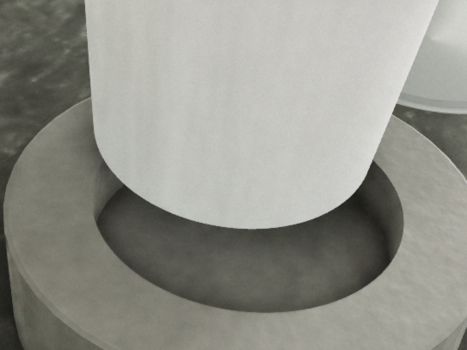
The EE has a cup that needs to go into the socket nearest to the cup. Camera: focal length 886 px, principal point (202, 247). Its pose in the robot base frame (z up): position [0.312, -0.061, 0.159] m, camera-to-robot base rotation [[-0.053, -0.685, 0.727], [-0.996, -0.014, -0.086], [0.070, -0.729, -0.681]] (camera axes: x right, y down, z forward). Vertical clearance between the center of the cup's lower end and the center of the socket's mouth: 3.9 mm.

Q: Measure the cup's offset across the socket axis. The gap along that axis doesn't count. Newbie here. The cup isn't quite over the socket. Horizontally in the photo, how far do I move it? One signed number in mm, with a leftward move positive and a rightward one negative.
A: -5 mm
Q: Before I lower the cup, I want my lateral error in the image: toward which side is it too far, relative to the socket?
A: The left.
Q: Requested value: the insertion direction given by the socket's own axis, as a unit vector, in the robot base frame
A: [0.00, 0.00, -1.00]
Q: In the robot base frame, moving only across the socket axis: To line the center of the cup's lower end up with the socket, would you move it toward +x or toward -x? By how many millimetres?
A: 20 mm -x
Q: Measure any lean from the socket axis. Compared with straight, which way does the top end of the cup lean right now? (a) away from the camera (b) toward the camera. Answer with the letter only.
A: b
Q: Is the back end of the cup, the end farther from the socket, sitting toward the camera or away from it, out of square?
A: Toward the camera
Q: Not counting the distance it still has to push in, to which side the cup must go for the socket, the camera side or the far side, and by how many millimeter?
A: To the camera side, 20 mm.
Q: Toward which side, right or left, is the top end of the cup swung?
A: right
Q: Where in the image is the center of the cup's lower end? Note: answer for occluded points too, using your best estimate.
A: (233, 132)
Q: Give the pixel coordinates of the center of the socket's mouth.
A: (248, 197)
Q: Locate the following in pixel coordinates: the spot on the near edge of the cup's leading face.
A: (219, 228)
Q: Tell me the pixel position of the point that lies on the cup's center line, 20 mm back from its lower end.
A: (244, 63)
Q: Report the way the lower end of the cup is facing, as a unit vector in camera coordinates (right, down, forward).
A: [-0.10, 0.68, 0.72]
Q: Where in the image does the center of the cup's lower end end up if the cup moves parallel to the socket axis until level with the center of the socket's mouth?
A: (231, 144)
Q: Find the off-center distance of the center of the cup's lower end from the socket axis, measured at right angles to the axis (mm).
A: 20
